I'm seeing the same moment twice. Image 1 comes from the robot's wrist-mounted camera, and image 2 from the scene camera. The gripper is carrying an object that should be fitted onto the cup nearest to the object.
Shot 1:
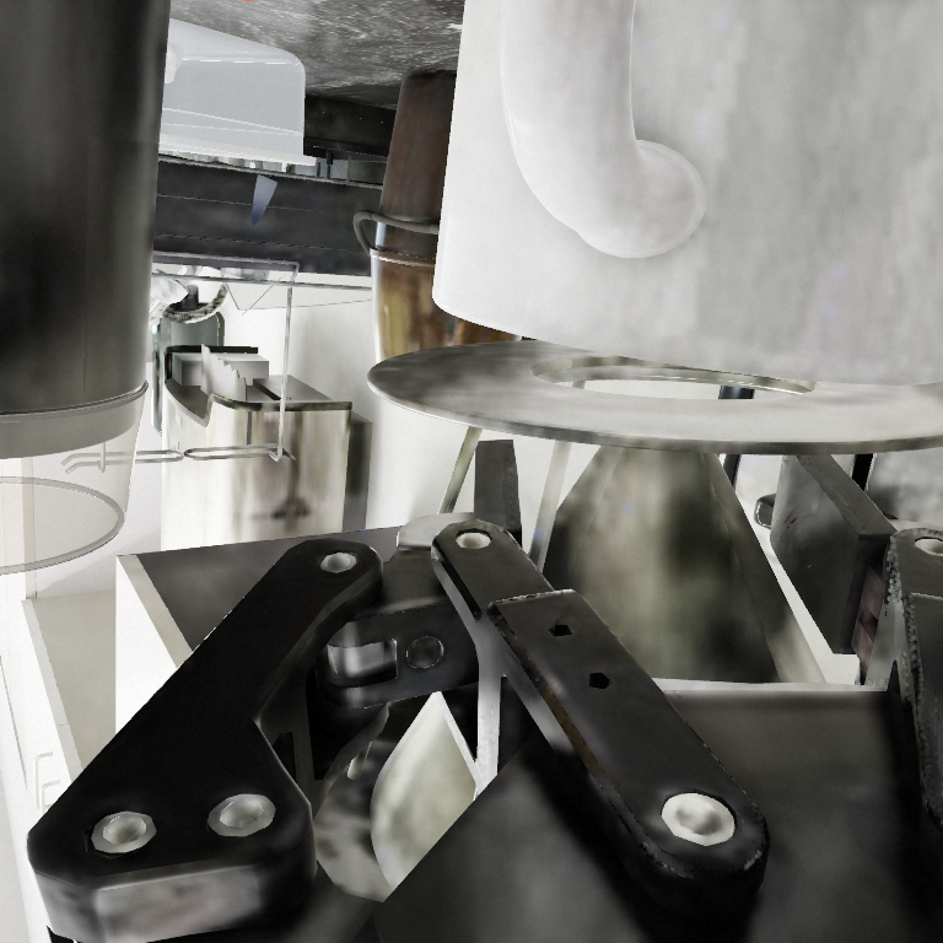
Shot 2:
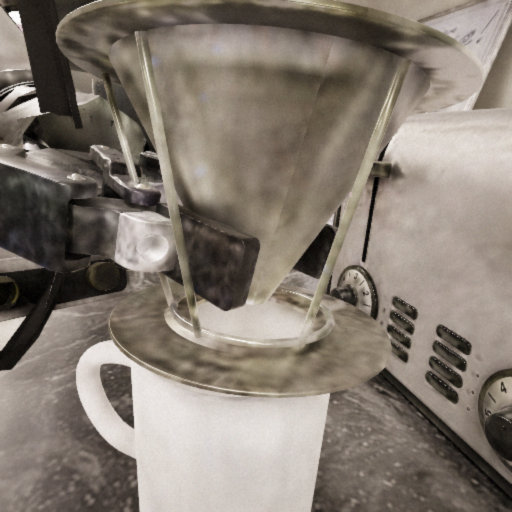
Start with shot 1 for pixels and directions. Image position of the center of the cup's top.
[680, 330]
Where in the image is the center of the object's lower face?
[670, 373]
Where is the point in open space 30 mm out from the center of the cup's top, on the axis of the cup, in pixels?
[647, 509]
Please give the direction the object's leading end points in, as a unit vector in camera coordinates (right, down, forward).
[0.02, -0.97, -0.26]
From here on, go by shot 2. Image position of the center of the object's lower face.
[251, 319]
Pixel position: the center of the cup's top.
[235, 333]
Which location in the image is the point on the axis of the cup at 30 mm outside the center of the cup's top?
[239, 260]
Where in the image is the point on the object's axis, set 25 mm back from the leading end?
[257, 254]
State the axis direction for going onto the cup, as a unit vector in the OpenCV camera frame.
[-0.06, 0.95, 0.30]
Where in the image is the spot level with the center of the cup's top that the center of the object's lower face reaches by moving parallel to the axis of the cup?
[250, 337]
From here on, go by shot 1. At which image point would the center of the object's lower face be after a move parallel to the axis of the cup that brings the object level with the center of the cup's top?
[679, 326]
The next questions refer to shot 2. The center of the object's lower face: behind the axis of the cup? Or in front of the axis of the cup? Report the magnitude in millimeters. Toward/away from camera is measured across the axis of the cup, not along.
2.9 mm in front
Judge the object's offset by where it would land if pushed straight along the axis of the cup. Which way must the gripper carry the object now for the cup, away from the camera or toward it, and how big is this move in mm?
Away from the camera, 2.9 mm.
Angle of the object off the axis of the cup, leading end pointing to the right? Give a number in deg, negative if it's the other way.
-2
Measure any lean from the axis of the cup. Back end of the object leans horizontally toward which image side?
Right
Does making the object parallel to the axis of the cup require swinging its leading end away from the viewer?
yes
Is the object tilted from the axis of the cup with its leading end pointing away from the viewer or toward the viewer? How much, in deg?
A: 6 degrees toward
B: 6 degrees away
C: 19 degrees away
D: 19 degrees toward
A
